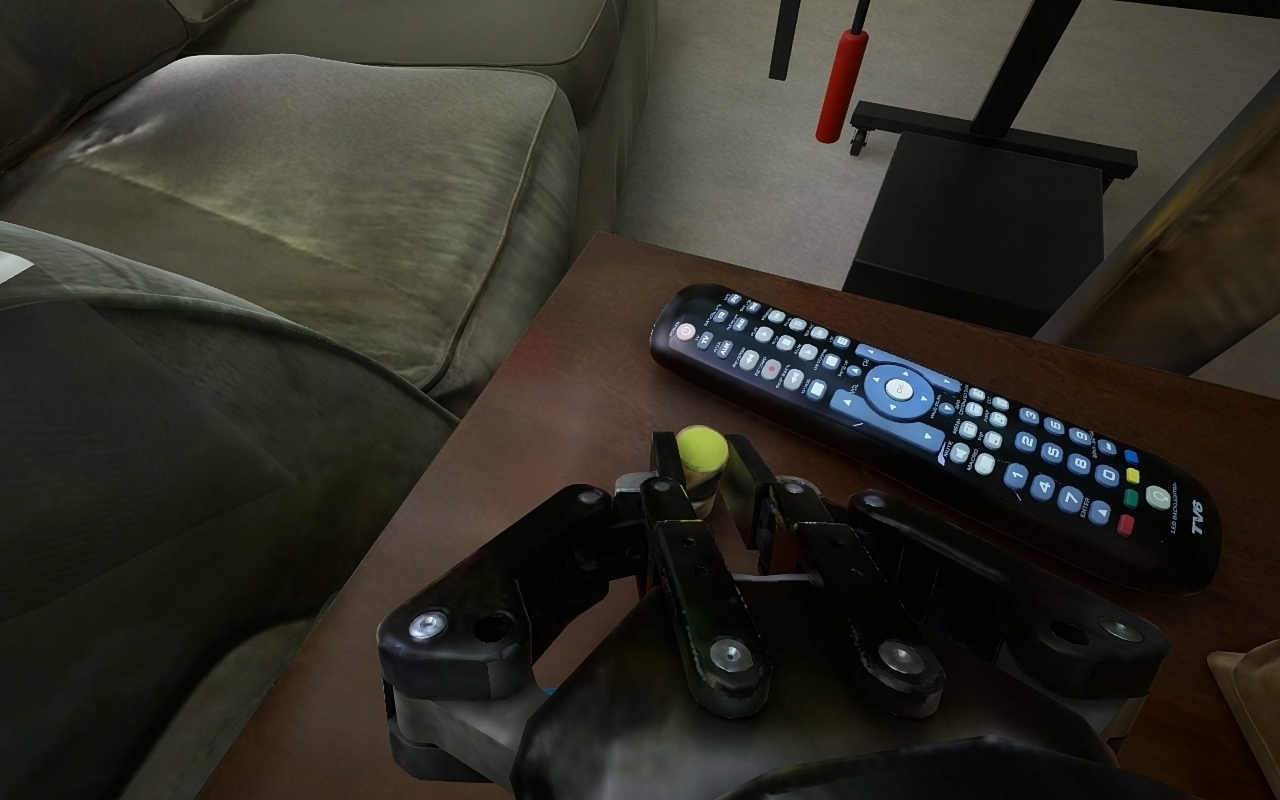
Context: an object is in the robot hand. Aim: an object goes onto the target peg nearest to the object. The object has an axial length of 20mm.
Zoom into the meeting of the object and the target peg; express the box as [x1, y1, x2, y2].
[620, 430, 730, 540]
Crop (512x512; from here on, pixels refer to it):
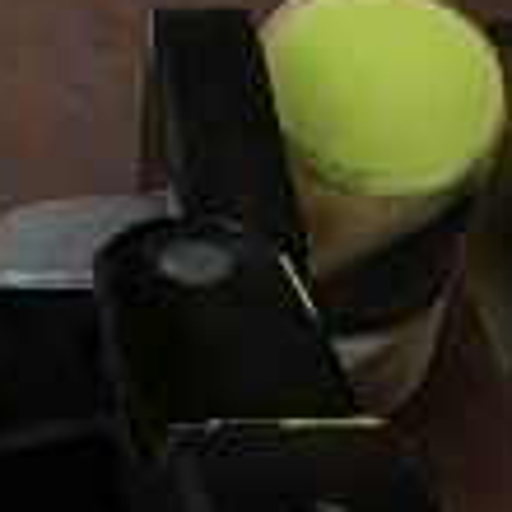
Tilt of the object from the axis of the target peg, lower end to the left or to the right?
left
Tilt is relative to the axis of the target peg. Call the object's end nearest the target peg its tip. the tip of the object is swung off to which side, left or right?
left
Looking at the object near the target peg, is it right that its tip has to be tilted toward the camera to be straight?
No
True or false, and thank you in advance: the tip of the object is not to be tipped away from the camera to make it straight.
False
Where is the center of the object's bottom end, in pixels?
(338, 212)
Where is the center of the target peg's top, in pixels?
(340, 228)
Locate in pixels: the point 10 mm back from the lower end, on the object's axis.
(360, 146)
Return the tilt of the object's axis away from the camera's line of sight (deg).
31
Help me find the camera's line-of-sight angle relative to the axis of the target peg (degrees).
26
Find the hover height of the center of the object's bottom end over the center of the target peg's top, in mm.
1.7
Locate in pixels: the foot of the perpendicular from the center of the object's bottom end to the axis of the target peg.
(342, 218)
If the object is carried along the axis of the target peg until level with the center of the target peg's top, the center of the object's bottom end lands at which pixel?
(337, 222)
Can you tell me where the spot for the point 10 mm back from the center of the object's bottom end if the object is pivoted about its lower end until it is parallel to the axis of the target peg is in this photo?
(348, 151)
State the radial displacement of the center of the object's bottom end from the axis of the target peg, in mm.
0.6
